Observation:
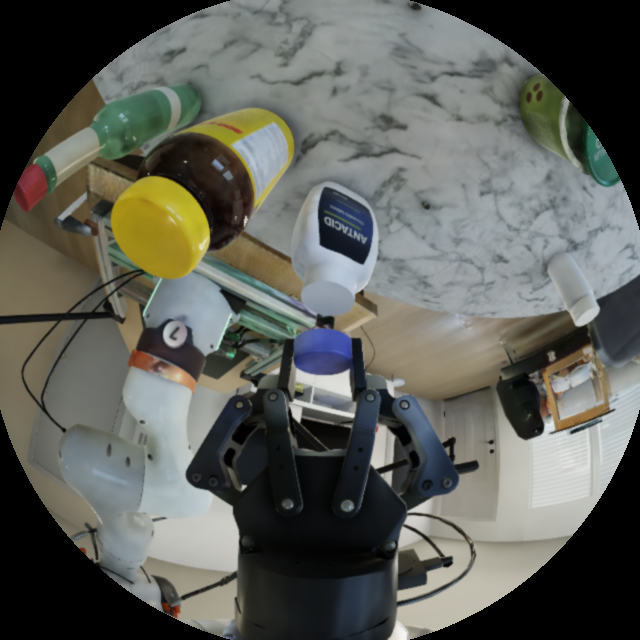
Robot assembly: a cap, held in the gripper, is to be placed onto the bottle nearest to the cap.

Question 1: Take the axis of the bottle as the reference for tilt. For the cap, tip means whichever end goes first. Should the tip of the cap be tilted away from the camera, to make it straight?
No
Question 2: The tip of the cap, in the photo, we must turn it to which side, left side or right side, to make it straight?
right
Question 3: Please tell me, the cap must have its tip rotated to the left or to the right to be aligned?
To the right.
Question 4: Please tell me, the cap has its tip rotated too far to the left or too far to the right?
Too far to the left.
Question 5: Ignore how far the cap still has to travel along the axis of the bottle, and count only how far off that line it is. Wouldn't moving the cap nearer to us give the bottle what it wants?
Yes
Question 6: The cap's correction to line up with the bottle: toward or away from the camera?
Toward
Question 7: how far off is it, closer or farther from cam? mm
farther, 19.5 mm
